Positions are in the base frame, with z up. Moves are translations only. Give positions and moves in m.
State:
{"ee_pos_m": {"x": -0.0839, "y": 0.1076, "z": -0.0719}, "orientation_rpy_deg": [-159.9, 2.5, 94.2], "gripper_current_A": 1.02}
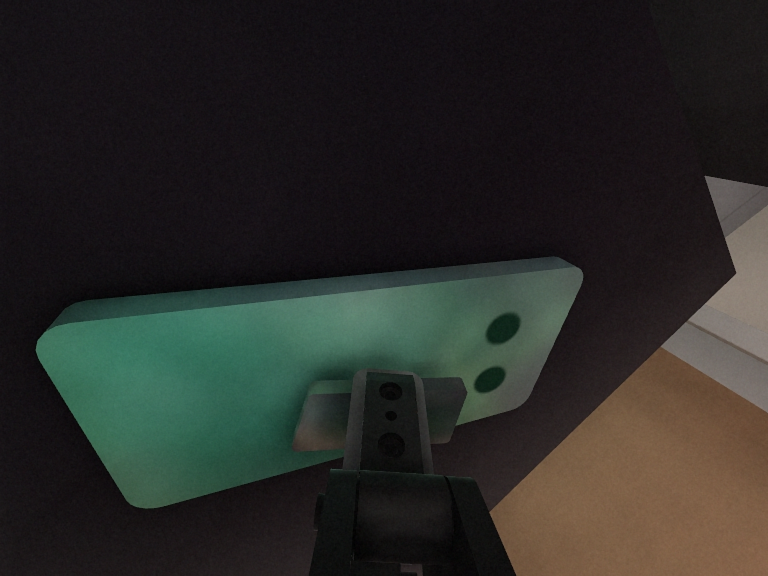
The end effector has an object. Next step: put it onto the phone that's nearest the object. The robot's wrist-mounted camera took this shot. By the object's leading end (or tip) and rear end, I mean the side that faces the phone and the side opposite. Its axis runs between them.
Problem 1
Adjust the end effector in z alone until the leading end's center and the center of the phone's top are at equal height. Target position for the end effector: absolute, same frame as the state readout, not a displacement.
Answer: {"x": -0.0839, "y": 0.1076, "z": -0.0799}
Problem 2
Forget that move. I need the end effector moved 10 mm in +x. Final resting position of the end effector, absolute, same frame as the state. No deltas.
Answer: {"x": -0.0739, "y": 0.1076, "z": -0.0719}
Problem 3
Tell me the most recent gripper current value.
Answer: 1.02 A
